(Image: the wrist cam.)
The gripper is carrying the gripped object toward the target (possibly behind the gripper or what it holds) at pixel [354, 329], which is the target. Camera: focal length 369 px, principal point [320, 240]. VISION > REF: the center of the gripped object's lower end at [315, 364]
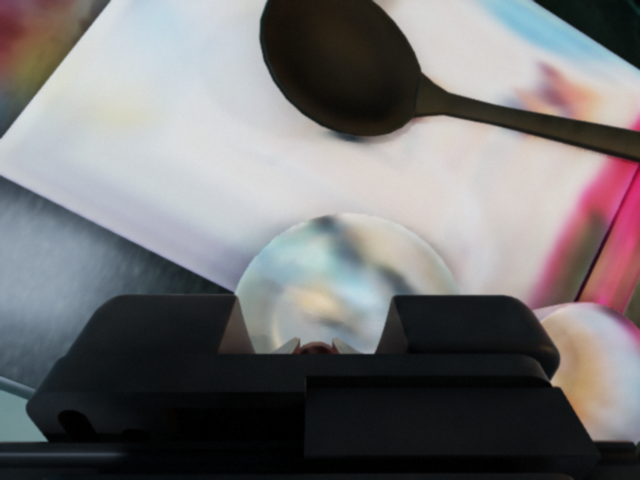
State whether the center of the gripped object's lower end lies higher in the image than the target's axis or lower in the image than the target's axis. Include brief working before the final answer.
Leading end at [315, 364], target at [354, 329]
Gap along the axis ≈ 7.3 mm
Pushed straight in, it lands at [313, 359]
Its miss has a component of 28.7 px down in the image
Scale that way ≈ 2.14 px/mm
Offset = 28.7 / 2.14 = 13.4 mm
Answer: Lower
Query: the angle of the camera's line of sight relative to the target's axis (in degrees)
18
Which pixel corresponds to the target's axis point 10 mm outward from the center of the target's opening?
[359, 333]
